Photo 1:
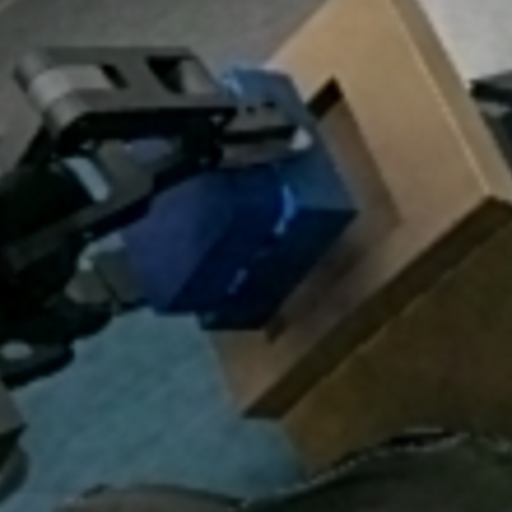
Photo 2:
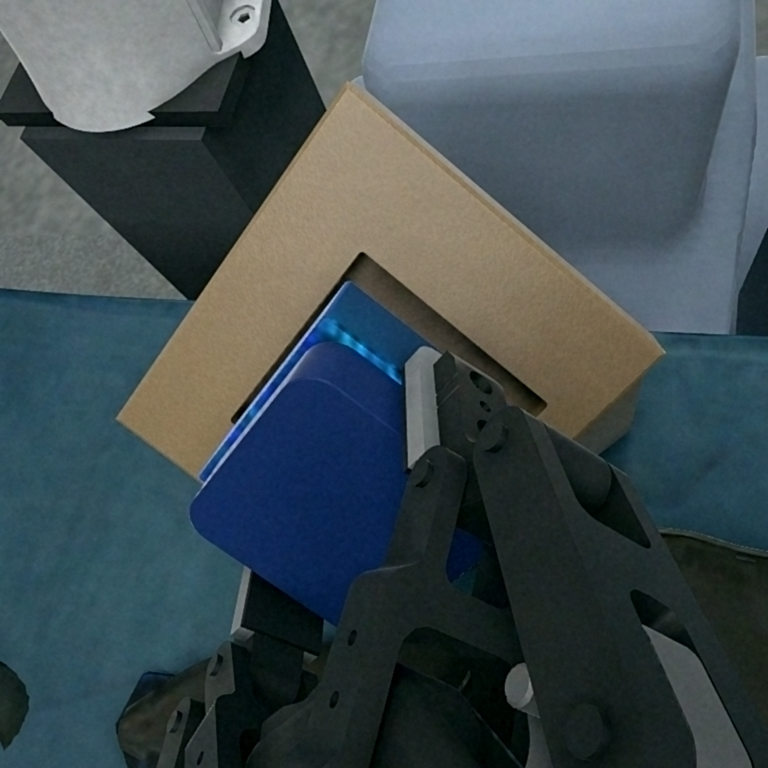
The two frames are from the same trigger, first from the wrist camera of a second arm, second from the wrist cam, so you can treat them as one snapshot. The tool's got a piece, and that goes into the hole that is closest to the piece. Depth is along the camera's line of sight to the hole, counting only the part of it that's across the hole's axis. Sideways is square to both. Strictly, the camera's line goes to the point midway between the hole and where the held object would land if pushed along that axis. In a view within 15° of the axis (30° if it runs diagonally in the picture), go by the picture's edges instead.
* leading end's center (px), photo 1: (275, 202)
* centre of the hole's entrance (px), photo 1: (301, 208)
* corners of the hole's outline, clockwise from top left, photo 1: (334, 73), (403, 222), (270, 345), (213, 198)
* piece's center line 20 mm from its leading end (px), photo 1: (223, 199)
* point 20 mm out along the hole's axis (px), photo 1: (254, 197)
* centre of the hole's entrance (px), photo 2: (382, 412)
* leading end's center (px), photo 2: (375, 428)
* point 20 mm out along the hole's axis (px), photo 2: (370, 441)
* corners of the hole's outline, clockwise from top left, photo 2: (361, 249), (549, 404), (400, 551), (229, 420)
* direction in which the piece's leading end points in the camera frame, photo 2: [0.20, -0.48, 0.85]
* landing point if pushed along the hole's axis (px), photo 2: (382, 412)
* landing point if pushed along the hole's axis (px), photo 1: (301, 208)
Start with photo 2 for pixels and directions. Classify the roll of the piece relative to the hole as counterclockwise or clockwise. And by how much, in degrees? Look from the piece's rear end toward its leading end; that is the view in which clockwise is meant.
0 degrees
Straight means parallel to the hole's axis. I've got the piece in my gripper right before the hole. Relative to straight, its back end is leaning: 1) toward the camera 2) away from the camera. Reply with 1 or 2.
2
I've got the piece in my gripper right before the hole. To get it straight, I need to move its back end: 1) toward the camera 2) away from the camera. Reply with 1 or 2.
1
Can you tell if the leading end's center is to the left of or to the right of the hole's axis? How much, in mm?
0.1 mm left
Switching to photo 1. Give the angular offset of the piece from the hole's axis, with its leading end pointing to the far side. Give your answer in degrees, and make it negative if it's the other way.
-3
